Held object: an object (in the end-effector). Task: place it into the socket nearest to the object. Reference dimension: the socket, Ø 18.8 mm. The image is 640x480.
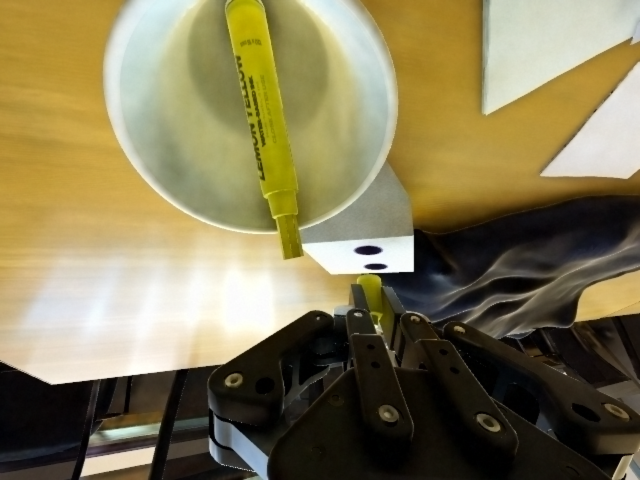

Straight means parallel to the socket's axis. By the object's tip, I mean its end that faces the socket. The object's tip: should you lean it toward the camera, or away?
toward
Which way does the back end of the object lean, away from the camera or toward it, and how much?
Toward the camera, 14 degrees.
